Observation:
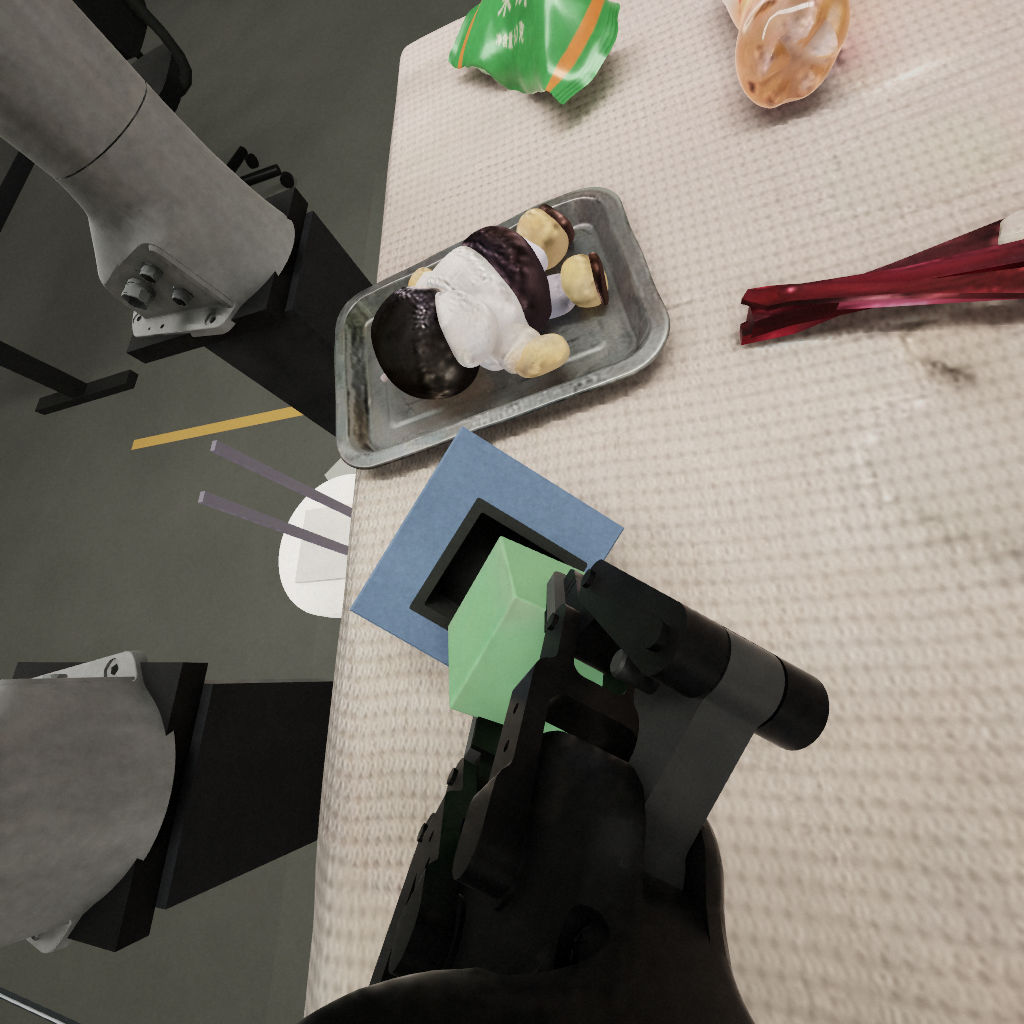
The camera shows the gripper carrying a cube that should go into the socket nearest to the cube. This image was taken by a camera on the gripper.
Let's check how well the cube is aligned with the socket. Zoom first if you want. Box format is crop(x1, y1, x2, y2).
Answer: crop(370, 430, 760, 820)
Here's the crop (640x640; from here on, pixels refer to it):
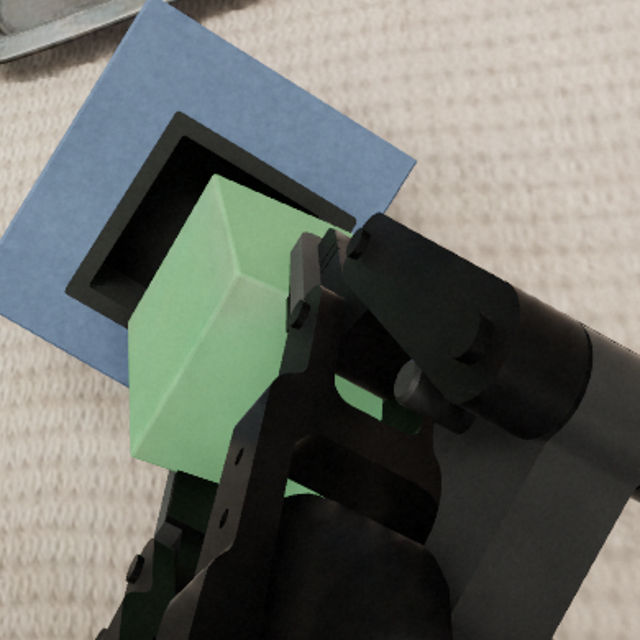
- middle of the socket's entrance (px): (212, 255)
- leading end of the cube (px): (250, 282)
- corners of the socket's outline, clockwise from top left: (182, 133), (334, 226), (241, 375), (88, 286)
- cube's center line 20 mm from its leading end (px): (262, 326)
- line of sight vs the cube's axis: 33°
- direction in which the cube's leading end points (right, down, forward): [-0.12, -0.36, 0.93]
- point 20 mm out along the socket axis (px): (214, 273)
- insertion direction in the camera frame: [-0.06, -0.07, 1.00]
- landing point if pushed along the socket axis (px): (247, 271)
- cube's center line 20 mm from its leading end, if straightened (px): (257, 304)
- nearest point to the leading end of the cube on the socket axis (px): (213, 265)

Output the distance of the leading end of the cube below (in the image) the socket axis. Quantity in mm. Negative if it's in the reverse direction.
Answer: 5

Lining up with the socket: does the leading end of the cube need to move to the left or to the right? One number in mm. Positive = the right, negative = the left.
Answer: -10

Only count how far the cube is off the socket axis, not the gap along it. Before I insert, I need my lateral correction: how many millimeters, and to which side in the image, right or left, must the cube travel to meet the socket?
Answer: 10 mm, left

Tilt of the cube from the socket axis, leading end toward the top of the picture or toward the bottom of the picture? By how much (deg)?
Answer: 17° up

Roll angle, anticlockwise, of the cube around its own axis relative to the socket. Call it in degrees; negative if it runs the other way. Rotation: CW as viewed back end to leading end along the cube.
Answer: 5
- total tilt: 17°
